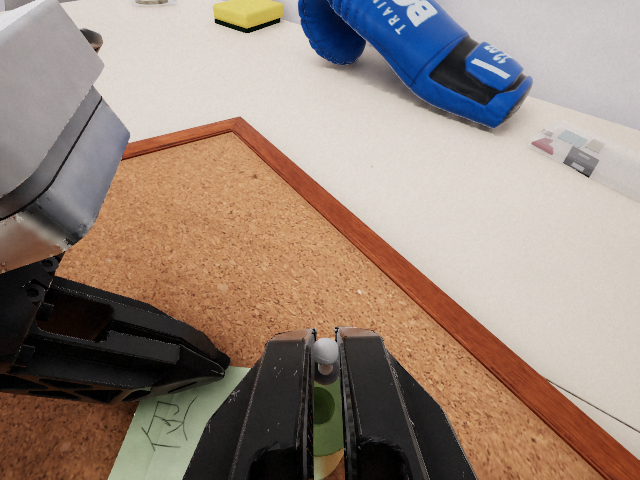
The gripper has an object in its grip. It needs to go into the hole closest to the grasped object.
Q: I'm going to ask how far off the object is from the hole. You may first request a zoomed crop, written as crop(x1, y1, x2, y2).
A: crop(260, 330, 380, 450)
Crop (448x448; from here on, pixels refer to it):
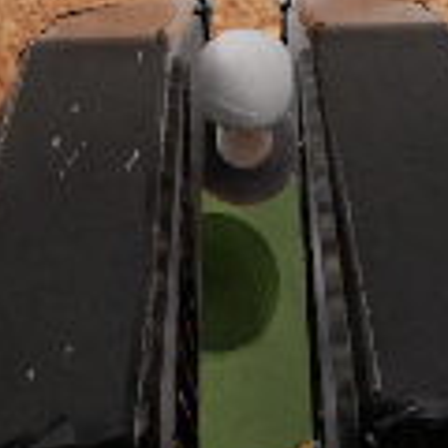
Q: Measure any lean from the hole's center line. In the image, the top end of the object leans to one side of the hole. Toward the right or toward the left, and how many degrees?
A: Toward the left, 5°
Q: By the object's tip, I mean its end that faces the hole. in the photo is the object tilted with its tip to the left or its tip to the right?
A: right
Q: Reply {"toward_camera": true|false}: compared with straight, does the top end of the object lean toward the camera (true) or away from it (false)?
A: {"toward_camera": true}
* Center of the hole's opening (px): (213, 280)
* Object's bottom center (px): (241, 210)
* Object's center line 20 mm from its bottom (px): (245, 99)
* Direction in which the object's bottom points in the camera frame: [0.00, 0.68, 0.73]
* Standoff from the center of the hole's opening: 15.9 mm
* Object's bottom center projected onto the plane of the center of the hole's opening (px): (222, 282)
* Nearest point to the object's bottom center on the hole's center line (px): (231, 207)
